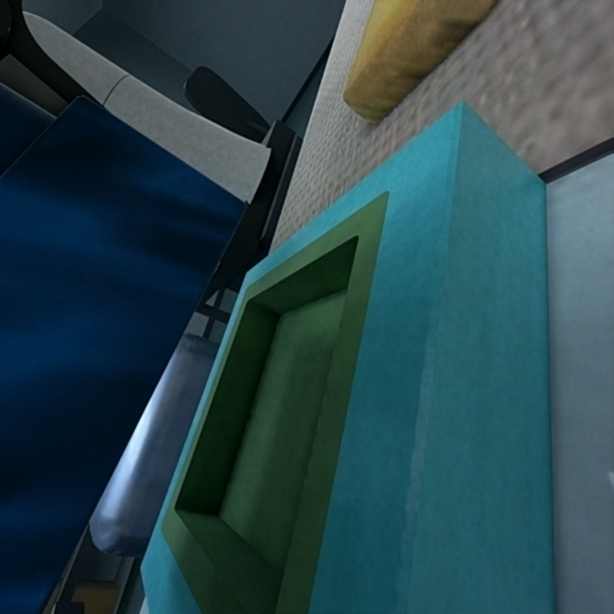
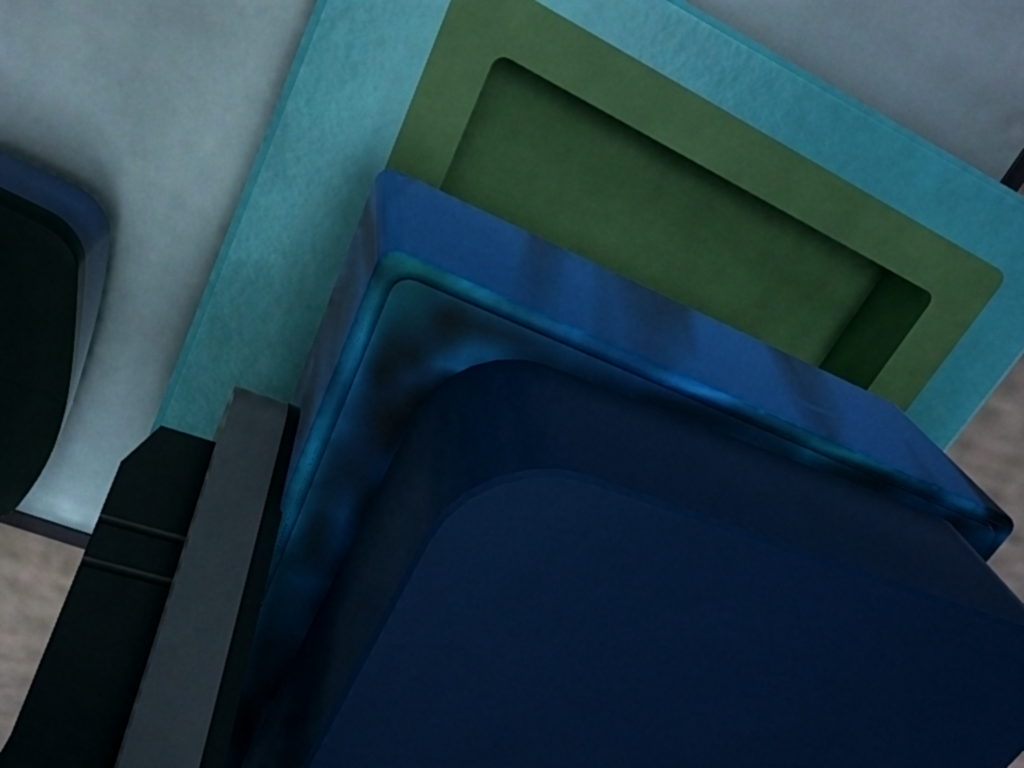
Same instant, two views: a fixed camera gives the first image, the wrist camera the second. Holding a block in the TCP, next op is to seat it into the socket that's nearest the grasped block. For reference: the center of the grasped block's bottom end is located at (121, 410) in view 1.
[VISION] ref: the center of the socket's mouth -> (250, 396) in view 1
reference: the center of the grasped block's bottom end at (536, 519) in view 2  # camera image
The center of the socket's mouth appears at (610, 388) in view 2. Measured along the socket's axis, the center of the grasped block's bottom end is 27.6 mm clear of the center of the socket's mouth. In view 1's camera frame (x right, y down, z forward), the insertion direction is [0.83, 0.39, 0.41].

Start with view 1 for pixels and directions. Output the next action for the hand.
Tilt the block's tail end 4 degrees down in the image, pivoting on its leading end. Shift the block 10.1 mm up in the image and 9.7 mm farther from the camera. Then guide it straight in.

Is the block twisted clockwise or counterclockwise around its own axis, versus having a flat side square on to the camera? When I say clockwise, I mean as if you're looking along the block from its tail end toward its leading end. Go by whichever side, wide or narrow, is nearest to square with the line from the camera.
clockwise
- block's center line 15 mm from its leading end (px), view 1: (34, 381)
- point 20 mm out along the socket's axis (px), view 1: (174, 372)
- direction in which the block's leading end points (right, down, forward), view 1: [0.80, 0.46, 0.38]
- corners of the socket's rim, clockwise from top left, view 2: (499, 55), (941, 288), (692, 631), (297, 484)
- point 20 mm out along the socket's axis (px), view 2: (636, 457)
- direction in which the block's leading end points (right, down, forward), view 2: [-0.14, -0.47, 0.87]
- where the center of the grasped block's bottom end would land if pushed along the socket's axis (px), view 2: (518, 413)
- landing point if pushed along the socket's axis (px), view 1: (251, 442)

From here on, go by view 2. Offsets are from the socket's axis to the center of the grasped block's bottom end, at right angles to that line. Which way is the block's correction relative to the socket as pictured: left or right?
Right
